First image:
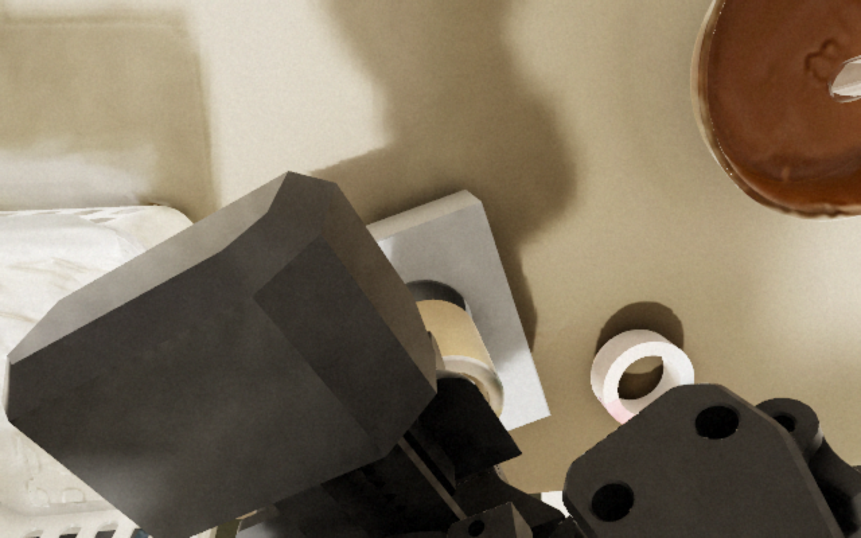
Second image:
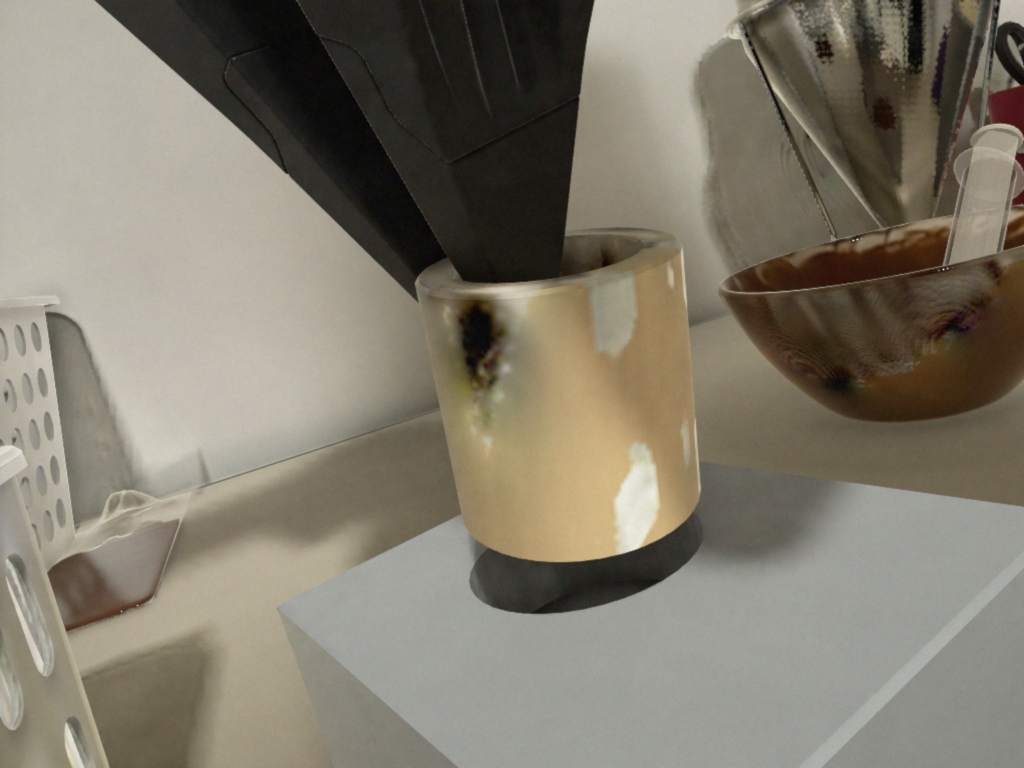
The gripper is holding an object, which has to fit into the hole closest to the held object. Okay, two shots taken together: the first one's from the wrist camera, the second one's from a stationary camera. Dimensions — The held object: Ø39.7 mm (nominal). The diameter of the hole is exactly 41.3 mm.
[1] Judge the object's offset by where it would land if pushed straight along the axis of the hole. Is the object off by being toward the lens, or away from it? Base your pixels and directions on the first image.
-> Away from the lens, 2.9 mm.

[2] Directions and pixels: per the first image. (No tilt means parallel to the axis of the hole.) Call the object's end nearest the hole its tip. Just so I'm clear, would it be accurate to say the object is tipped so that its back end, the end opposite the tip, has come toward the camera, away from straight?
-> No

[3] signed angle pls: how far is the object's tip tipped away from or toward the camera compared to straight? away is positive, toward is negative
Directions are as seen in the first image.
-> -11°
